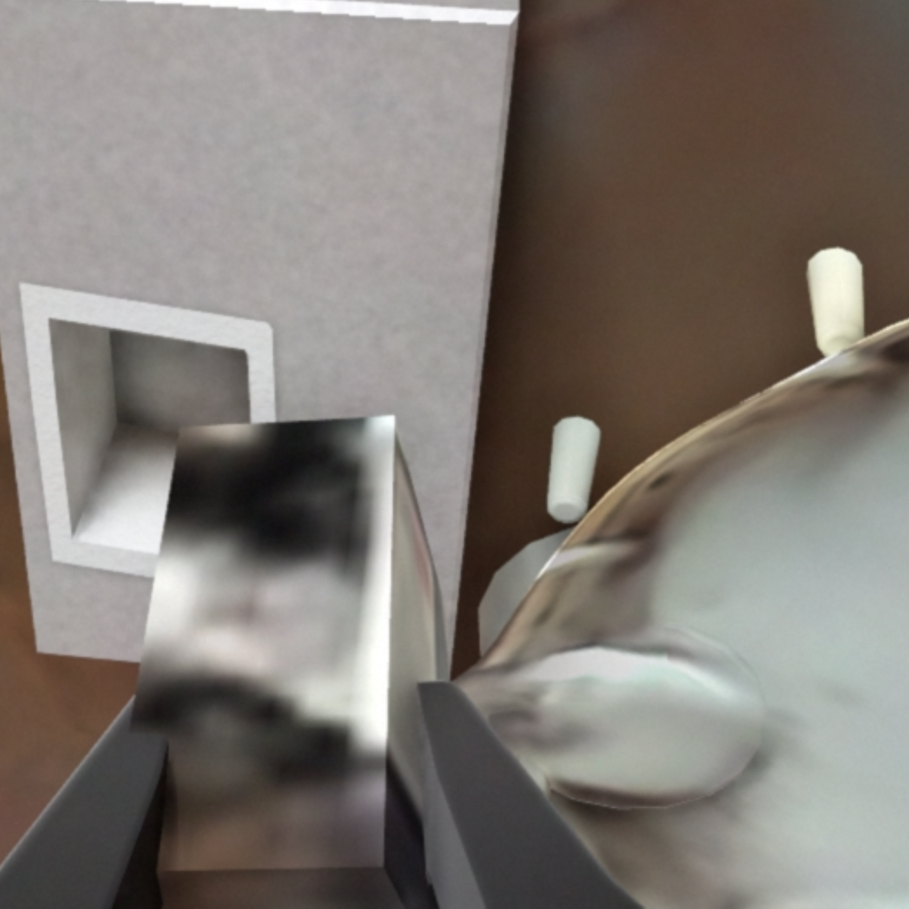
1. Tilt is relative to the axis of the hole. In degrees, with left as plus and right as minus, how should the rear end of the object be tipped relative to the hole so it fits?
+6.6°
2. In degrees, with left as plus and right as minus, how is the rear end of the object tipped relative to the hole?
-6.6°
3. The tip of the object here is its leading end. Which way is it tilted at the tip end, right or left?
left
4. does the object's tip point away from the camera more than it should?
no
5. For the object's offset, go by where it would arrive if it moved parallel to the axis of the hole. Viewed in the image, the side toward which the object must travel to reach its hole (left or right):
Left
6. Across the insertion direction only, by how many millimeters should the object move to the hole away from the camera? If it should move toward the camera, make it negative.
+20 mm
